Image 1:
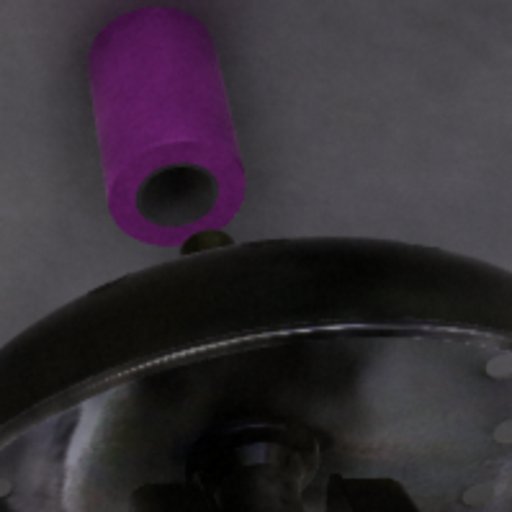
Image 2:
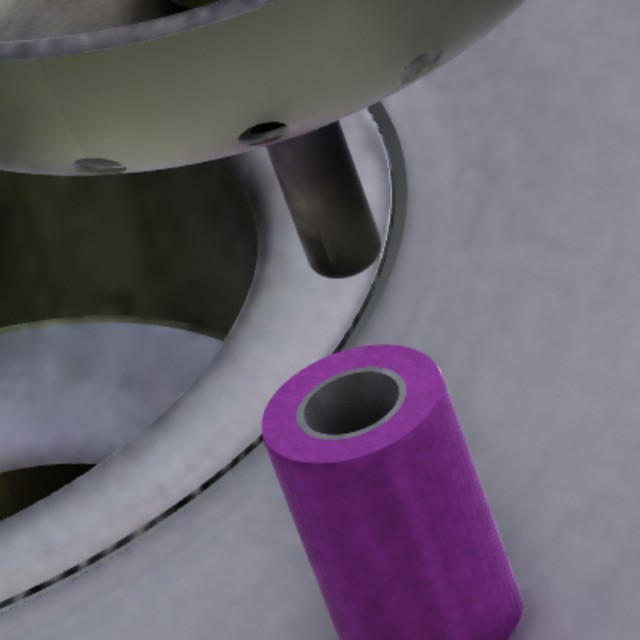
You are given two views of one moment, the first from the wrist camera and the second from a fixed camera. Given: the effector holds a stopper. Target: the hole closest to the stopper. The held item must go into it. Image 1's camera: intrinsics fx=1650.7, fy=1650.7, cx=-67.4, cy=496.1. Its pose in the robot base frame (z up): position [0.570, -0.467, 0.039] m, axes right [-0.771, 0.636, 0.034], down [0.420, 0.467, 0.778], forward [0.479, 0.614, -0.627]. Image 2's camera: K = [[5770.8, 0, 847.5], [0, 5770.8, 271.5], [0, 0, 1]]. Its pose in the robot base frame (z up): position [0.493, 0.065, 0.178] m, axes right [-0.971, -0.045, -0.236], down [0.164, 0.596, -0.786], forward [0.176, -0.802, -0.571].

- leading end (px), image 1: [206, 245]
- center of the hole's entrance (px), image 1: [177, 195]
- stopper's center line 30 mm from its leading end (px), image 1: [246, 441]
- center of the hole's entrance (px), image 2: [351, 403]
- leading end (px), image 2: [348, 262]
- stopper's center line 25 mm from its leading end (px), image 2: [265, 33]
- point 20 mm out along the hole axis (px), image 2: [286, 226]
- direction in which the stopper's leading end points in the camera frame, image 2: [0.24, 0.78, 0.57]
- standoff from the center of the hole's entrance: 13.5 mm
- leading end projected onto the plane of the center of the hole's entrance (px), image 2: [392, 380]
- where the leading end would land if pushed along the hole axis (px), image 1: [191, 169]
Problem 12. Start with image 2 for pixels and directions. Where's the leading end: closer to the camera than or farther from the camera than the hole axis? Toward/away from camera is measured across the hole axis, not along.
farther
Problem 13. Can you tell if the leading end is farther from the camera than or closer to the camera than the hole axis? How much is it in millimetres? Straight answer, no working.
farther, 1.1 mm
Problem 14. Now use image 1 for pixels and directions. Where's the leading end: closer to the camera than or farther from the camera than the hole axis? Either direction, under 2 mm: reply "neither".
closer
